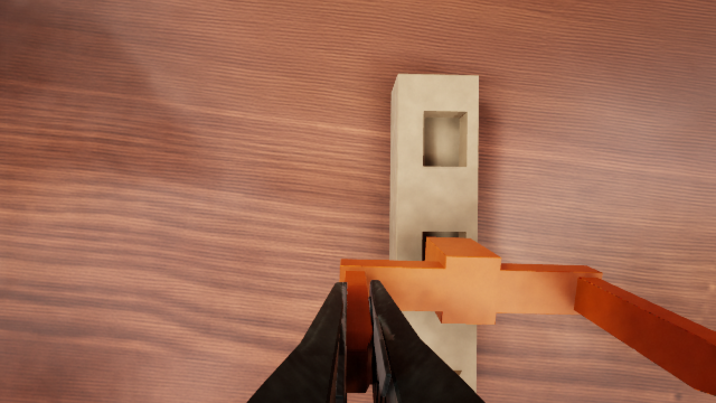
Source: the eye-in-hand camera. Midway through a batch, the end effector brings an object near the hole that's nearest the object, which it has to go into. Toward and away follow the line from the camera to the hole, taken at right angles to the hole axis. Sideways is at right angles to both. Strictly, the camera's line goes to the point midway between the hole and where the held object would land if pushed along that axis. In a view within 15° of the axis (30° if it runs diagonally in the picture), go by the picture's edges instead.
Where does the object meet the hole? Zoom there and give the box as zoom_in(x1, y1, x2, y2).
zoom_in(350, 183, 570, 403)
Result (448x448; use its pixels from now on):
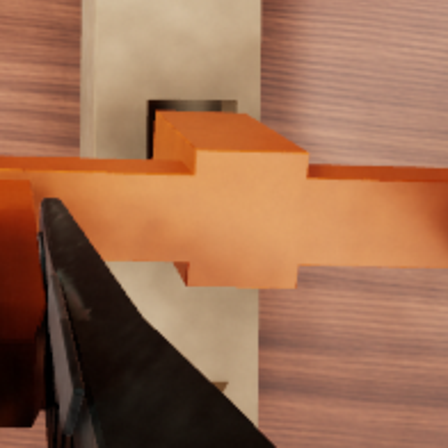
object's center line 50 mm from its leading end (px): (296, 272)
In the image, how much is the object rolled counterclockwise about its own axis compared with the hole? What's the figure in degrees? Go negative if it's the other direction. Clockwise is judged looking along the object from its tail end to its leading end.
-1
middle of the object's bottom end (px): (196, 167)
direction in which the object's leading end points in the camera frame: [-0.02, -0.12, 0.99]
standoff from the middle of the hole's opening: 6.8 mm
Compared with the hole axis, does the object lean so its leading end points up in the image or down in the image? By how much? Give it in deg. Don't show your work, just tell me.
up, 7°
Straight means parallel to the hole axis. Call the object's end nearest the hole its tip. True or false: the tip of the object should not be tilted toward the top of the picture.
True
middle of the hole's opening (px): (191, 156)
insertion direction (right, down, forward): [-0.02, 0.01, 1.00]
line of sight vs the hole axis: 20°
